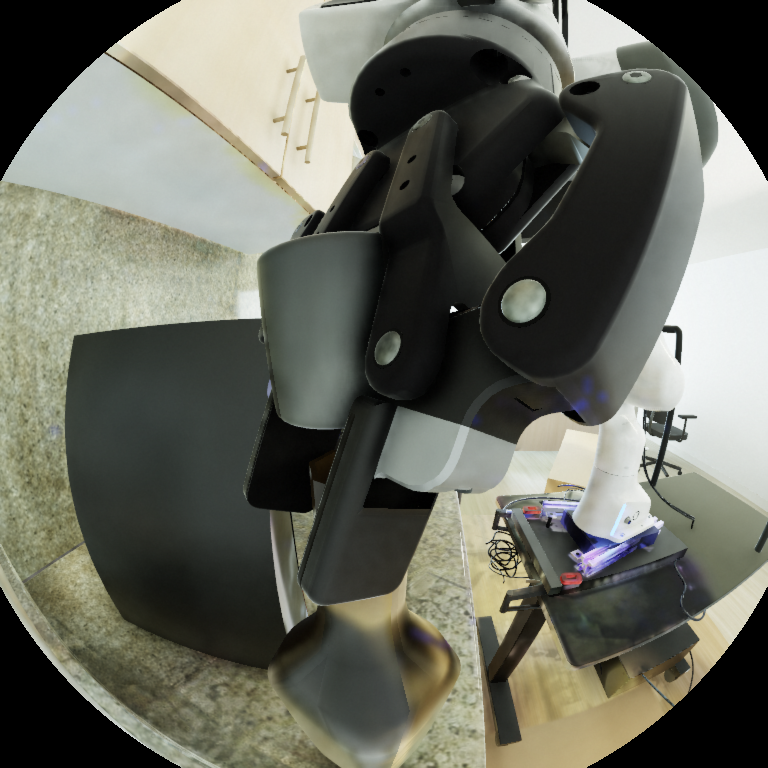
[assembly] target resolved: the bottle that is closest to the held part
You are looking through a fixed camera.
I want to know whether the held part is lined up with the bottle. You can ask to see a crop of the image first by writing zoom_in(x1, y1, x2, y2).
zoom_in(40, 140, 510, 610)
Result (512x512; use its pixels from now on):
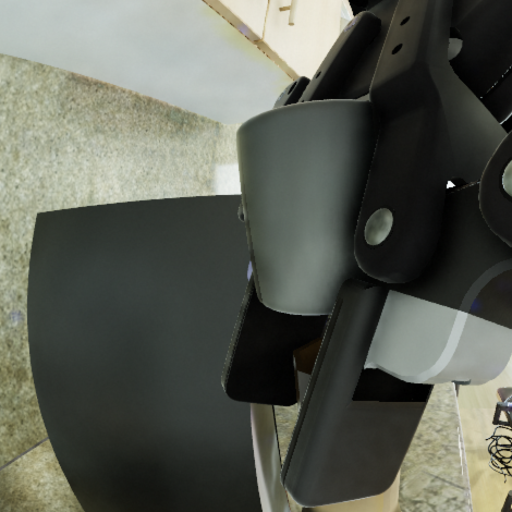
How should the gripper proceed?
Swing the held part's top 7° right and 4° farther from the camera, pivoting on its leading end. Shift the held part 2.5 mm right and 3.6 mm farther from the camera. Then guide it straight on.
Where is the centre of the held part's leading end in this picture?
(335, 288)
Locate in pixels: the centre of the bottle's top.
(347, 355)
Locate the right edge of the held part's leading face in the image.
(411, 279)
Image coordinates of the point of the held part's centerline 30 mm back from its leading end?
(318, 135)
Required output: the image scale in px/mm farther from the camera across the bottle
1.9
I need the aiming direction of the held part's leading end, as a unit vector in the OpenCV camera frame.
[0.09, 0.97, 0.24]
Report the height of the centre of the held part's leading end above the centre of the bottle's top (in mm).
16.4 mm
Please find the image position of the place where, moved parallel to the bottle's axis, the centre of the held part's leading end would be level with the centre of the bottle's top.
(336, 362)
